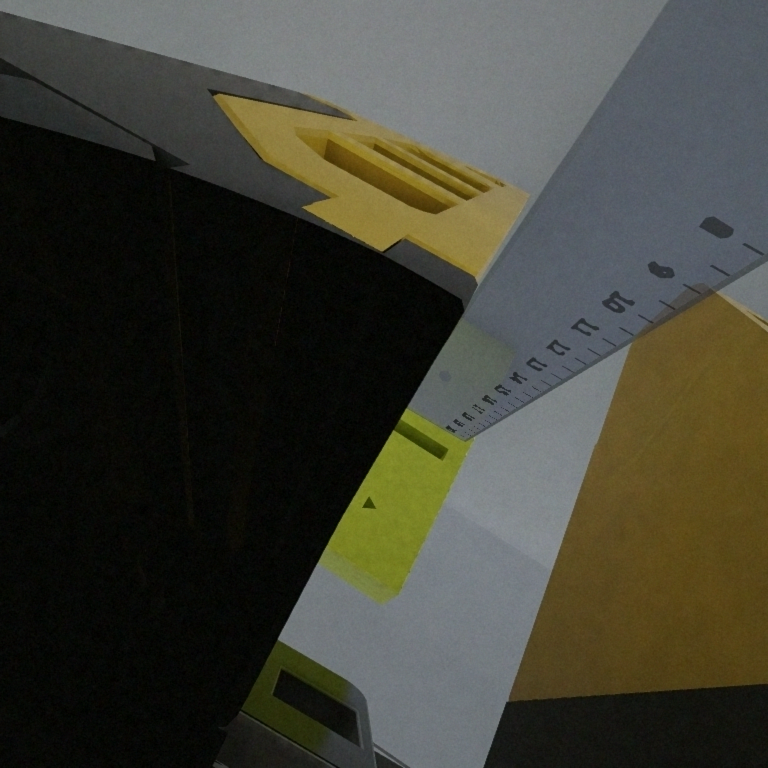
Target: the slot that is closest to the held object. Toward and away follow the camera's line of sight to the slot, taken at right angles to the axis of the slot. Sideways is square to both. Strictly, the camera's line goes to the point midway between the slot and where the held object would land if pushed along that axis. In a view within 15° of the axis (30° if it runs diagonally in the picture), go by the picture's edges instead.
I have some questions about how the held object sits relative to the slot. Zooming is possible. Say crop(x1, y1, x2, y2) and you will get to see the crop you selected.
crop(270, 260, 660, 650)
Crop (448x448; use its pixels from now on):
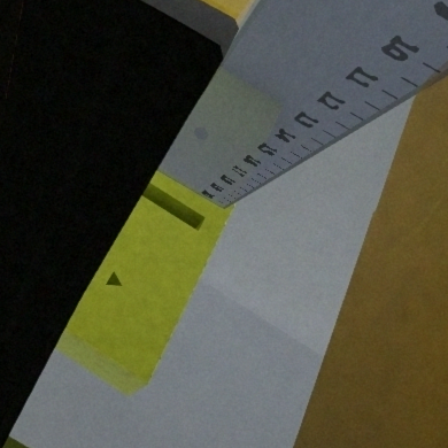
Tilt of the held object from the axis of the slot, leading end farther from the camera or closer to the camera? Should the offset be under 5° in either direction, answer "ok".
farther
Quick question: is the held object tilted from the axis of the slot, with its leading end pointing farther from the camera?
yes
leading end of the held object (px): [188, 185]
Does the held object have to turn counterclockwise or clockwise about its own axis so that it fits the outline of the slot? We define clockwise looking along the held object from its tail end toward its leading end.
clockwise
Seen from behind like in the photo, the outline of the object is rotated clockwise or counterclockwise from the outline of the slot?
counterclockwise
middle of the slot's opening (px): [162, 199]
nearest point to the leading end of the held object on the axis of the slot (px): [177, 177]
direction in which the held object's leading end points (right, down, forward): [-0.13, 0.29, 0.95]
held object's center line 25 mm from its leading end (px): [209, 166]
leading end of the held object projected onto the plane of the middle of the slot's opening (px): [172, 206]
